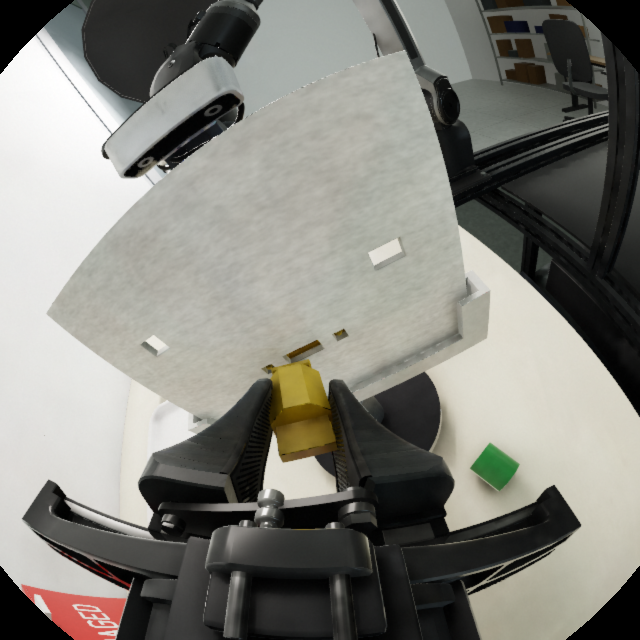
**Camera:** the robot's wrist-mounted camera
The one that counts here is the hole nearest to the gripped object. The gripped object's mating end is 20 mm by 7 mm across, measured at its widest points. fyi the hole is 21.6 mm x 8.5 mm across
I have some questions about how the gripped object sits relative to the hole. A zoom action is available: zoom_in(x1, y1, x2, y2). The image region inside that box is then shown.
zoom_in(190, 240, 400, 450)
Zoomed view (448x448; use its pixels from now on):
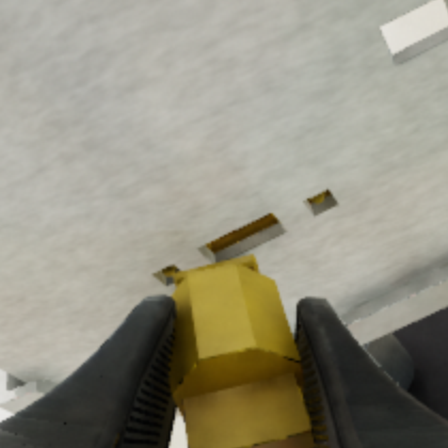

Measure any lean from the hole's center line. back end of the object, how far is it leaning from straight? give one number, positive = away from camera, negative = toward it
-14°

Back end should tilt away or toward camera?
away

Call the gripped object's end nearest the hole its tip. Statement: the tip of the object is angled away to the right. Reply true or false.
false

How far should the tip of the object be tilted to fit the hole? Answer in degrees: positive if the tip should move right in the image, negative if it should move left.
+2°

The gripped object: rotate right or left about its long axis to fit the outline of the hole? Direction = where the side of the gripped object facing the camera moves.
Left

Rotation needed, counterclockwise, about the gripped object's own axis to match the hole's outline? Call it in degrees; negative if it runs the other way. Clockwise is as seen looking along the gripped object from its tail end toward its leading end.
+21

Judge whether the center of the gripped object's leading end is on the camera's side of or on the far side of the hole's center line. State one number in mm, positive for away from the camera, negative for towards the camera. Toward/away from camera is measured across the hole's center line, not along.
-5.6

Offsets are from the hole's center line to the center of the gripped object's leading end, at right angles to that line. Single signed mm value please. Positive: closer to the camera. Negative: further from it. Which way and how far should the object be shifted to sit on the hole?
-5.6

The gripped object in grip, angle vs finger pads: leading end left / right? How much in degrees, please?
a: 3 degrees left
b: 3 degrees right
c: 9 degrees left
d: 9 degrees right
c

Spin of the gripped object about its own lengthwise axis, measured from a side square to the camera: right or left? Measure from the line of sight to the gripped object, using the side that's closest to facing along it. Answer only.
Left

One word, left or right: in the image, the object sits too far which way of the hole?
left
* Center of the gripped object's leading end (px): [216, 272]
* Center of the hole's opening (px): [242, 241]
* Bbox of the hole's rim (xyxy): [198, 214, 286, 265]
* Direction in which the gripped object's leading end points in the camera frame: [-0.20, -0.48, 0.85]
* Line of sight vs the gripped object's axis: 39 degrees
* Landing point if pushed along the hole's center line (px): [210, 232]
